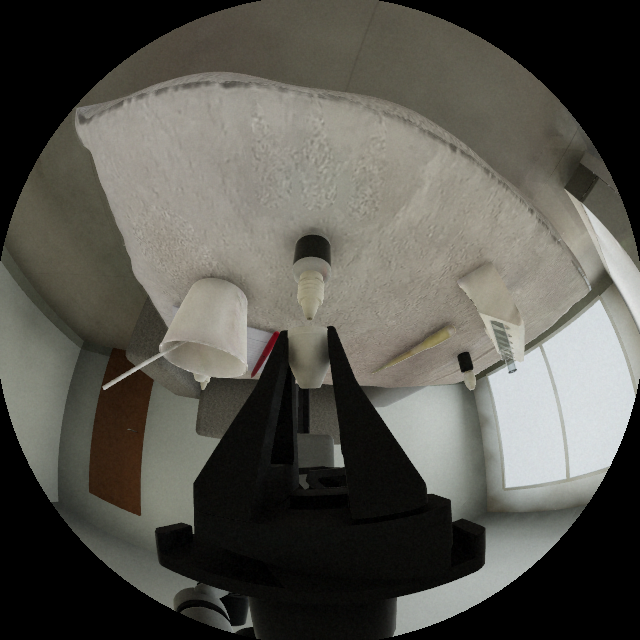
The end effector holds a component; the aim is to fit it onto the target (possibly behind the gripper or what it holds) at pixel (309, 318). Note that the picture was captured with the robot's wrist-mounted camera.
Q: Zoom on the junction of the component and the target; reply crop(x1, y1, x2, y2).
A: crop(240, 290, 360, 410)
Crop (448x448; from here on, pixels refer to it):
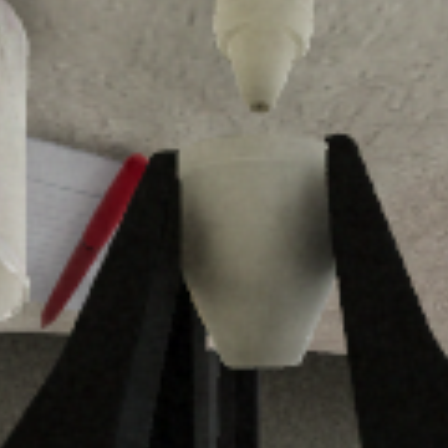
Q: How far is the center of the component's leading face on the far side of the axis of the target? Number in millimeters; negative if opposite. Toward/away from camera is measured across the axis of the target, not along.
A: -0.2
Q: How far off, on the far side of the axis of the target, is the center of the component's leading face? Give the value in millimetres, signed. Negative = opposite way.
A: -0.2
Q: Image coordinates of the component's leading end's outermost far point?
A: (256, 174)
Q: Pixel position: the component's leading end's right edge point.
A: (335, 153)
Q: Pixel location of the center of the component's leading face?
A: (256, 155)
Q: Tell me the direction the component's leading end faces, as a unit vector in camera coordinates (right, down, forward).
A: [-0.04, -0.95, 0.31]
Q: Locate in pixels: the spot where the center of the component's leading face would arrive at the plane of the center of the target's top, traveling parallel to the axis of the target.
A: (257, 106)
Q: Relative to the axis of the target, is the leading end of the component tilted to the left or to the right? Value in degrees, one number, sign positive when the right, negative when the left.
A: -2
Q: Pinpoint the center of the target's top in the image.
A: (259, 107)
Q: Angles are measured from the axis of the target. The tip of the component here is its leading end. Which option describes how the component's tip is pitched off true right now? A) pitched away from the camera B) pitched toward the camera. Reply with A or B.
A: B
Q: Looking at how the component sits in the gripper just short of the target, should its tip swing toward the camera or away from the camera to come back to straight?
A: Its tip should swing 14° away from the camera.
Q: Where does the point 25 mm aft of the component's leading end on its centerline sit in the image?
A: (262, 360)
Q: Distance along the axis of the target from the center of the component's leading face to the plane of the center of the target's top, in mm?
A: 7.1 mm
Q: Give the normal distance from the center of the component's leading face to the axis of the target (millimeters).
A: 0.4 mm
